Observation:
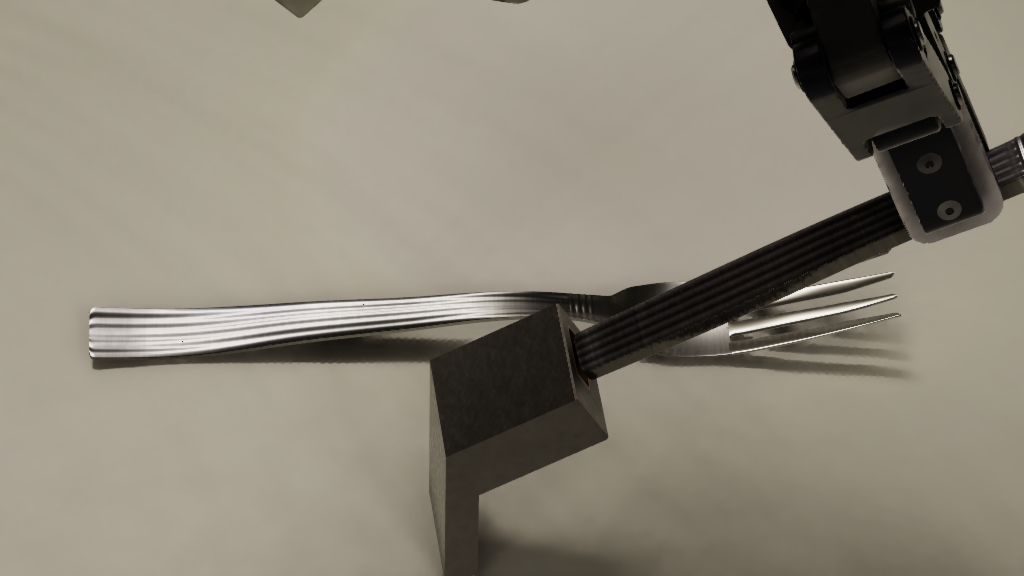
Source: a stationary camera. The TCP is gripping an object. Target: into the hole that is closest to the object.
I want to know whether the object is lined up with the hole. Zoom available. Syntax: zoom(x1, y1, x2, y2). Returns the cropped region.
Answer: zoom(550, 220, 780, 450)
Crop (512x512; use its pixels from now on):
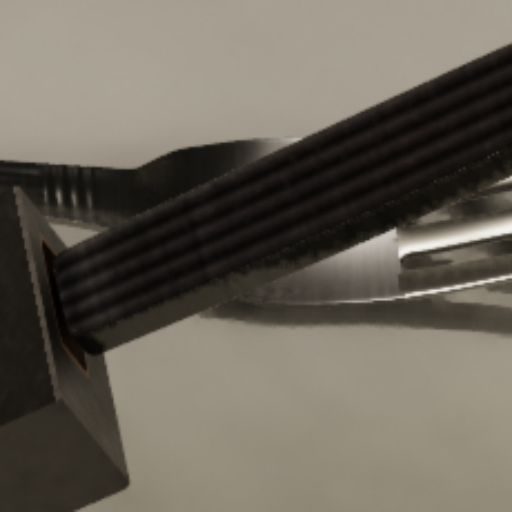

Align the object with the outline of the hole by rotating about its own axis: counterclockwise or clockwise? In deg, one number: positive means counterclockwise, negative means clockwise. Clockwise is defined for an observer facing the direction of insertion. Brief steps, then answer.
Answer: Across its leading end, its midline runs from (59, 264) to (78, 352)
Matched to the hole, that would run from (60, 265) to (77, 350)
So it's rolled about 3° counterclockwise
Answer: -3

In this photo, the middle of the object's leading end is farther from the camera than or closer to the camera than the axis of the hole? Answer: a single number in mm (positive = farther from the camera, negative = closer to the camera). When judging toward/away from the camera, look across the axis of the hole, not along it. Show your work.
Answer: Leading end at (68, 308), hole at (64, 305)
Gap along the axis ≈ 1.3 mm
Pushed straight in, it lands at (57, 313)
Its miss has a component of 9.4 px closer to the camera
Scale that way ≈ 2.38 px/mm
Offset = 9.4 / 2.38 = 3.9 mm
Answer: -3.9
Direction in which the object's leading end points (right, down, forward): [-0.88, 0.40, 0.26]
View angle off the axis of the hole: 76°
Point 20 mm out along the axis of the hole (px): (239, 228)
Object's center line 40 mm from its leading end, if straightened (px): (421, 151)
